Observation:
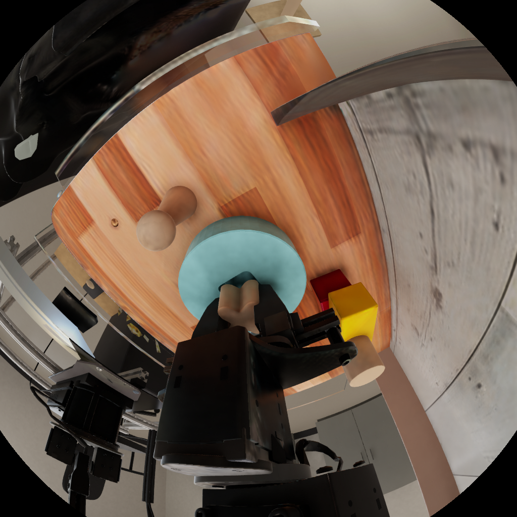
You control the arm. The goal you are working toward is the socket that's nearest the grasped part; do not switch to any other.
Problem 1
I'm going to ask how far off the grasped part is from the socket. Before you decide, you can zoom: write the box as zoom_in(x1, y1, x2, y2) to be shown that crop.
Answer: zoom_in(200, 260, 300, 360)
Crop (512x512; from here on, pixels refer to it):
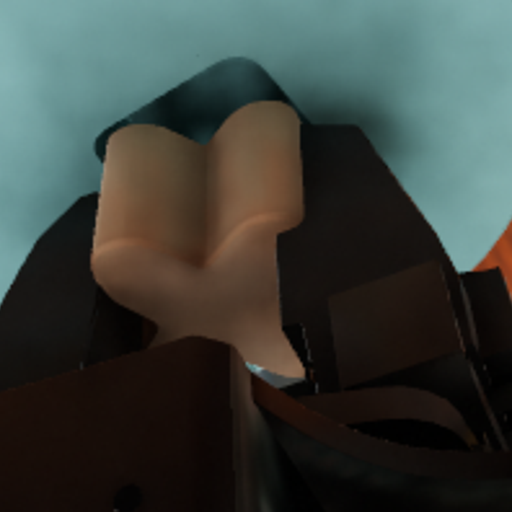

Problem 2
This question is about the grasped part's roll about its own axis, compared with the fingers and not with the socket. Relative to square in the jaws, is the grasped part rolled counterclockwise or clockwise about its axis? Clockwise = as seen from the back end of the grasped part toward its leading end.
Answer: Clockwise

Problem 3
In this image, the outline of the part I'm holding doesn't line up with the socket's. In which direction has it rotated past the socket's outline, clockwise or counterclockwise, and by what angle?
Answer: Clockwise, 23°.

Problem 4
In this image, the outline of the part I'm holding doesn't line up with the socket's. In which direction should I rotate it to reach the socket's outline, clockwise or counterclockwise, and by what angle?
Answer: Counterclockwise, 23°.

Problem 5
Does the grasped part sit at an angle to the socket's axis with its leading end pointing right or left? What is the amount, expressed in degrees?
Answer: 2° right

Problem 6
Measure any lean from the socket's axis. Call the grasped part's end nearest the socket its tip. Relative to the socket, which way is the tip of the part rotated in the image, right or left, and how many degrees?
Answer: Right, 2 degrees

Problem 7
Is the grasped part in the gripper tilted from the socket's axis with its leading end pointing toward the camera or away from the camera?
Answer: Away

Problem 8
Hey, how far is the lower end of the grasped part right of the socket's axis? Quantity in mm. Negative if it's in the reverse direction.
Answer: 0

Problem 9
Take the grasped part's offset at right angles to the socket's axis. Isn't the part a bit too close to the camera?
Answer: No

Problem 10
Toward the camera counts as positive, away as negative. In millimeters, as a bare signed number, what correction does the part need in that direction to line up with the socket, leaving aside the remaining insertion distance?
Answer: 3

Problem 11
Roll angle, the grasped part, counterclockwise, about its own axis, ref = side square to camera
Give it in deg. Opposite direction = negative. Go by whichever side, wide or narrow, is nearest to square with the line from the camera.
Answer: 13

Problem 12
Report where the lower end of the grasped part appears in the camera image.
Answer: [219, 192]

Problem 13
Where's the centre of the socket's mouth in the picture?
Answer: [220, 159]

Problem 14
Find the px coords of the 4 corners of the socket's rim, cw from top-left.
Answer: [82, 143], [242, 43], [354, 173], [201, 259]

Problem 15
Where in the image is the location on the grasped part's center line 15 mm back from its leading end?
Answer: [220, 262]

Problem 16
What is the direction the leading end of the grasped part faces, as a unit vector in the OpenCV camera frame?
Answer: [-0.07, -0.43, 0.90]

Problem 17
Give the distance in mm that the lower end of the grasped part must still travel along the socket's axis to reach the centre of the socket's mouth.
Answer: 4 mm

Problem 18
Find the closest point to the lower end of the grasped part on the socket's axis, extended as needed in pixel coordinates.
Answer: [221, 176]

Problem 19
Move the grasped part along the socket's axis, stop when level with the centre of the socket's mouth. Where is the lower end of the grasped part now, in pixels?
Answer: [218, 175]
